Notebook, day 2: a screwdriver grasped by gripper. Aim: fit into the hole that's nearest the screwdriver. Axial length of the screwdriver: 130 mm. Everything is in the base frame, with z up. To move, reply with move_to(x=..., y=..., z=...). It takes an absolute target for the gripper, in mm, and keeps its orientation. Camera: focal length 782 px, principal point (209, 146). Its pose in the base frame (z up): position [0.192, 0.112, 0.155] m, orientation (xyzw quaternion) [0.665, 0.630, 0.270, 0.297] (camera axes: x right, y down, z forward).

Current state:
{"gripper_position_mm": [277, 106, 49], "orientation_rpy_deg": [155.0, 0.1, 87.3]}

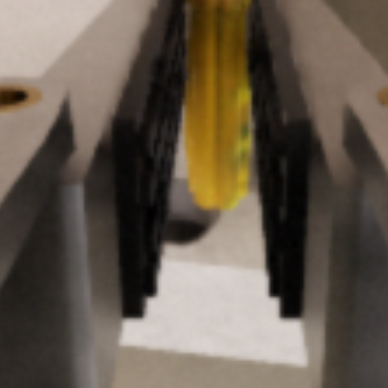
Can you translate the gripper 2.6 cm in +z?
move_to(x=277, y=106, z=75)
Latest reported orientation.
[155.0, 0.1, 87.3]
